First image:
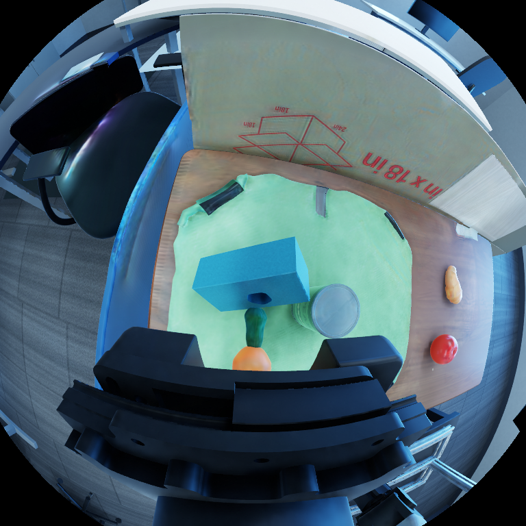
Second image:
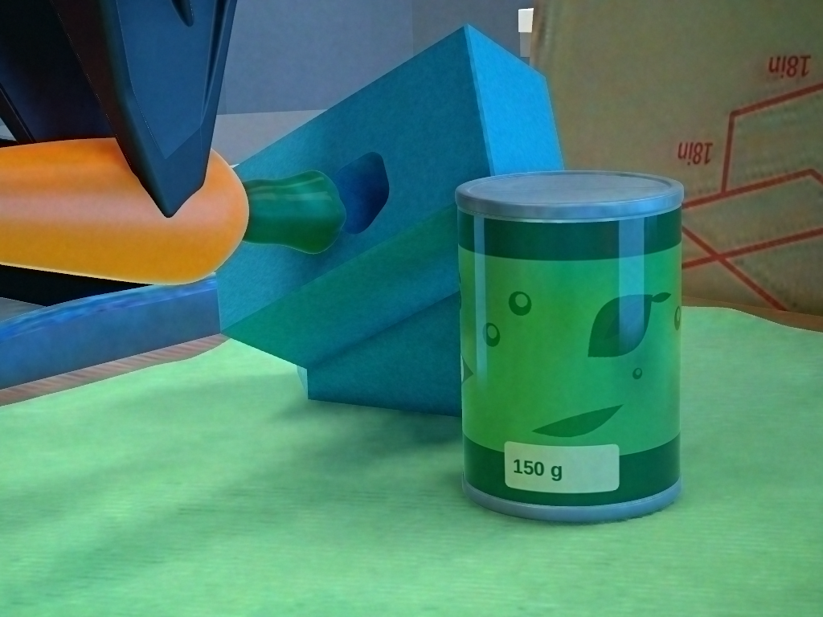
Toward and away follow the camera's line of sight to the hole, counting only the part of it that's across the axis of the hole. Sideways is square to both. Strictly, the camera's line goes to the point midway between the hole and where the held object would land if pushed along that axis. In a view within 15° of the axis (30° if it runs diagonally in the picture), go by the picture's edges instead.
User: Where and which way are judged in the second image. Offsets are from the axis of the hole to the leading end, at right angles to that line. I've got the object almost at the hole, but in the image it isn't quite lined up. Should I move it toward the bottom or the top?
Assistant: top
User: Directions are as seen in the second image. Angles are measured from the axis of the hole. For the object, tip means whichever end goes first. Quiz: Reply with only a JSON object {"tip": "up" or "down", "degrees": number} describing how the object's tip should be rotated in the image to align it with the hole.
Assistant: {"tip": "down", "degrees": 16.7}
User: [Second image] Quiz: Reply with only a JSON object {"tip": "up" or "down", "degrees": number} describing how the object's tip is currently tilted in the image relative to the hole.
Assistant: {"tip": "up", "degrees": 16.7}
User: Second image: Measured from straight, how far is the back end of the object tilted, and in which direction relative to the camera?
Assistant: 7.7°, toward the camera
